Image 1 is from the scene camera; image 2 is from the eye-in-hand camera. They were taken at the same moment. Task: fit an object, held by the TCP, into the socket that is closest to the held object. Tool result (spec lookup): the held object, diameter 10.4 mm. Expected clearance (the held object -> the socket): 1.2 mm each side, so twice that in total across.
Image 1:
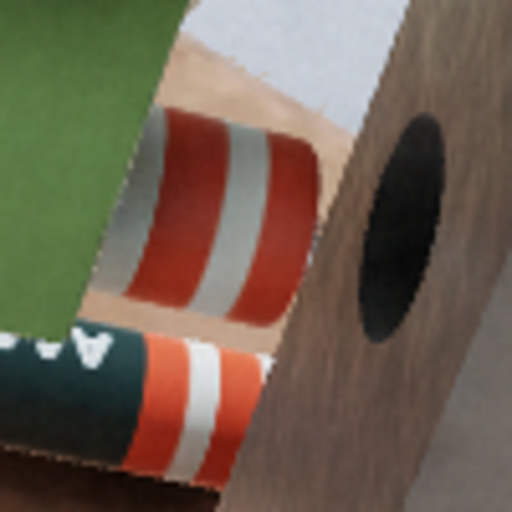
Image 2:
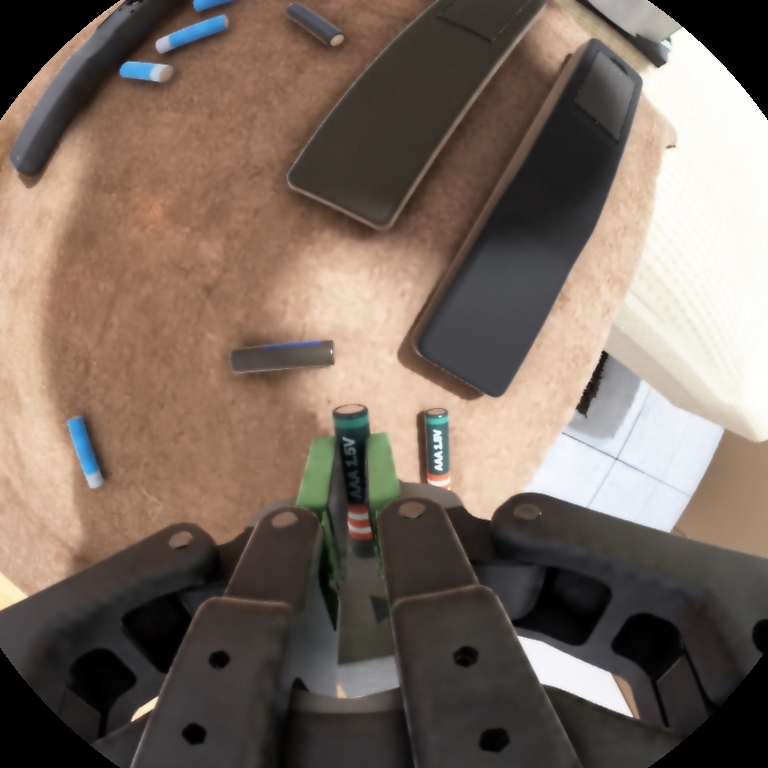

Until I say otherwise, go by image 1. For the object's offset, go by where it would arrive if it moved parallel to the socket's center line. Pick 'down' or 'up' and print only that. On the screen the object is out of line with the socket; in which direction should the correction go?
up
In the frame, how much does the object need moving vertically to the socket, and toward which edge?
1.7 mm, toward the top edge
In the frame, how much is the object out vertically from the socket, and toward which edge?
1.7 mm, toward the bottom edge
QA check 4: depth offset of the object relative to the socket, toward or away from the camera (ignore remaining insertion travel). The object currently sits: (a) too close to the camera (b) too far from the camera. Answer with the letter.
b
